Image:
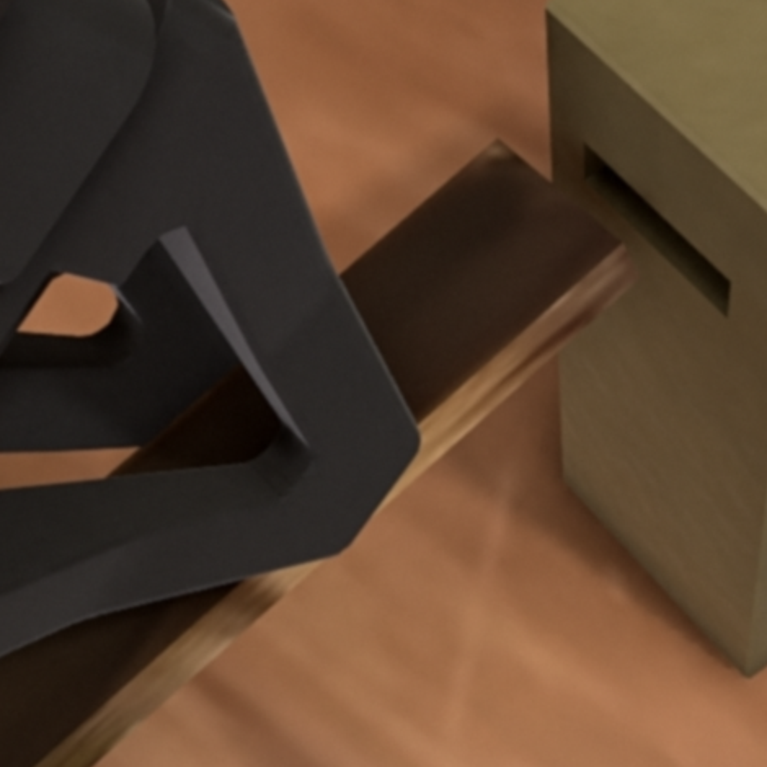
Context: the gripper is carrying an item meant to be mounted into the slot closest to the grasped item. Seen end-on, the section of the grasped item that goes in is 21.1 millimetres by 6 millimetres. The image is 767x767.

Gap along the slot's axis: 4.6 mm
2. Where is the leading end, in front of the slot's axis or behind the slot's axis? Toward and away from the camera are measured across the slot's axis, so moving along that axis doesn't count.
Behind
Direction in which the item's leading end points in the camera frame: [0.76, -0.65, 0.04]
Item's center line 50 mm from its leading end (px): (190, 535)
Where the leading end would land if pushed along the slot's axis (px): (606, 179)
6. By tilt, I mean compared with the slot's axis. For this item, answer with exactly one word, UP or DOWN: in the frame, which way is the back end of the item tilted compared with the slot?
DOWN
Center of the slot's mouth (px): (654, 228)
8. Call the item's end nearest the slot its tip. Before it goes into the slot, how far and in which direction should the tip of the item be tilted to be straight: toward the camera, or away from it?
8° away from the camera
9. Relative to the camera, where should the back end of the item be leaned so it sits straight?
Toward the camera
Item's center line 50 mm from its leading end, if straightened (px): (154, 480)
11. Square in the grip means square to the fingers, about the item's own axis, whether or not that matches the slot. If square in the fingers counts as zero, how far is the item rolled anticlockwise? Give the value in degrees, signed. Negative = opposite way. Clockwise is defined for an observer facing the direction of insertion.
-1
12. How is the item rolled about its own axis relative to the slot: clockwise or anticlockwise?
Anticlockwise
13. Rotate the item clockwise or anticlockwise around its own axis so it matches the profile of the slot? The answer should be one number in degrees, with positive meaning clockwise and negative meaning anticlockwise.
12
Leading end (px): (569, 204)
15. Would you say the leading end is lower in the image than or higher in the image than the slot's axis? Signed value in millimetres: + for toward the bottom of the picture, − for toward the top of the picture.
-6.7
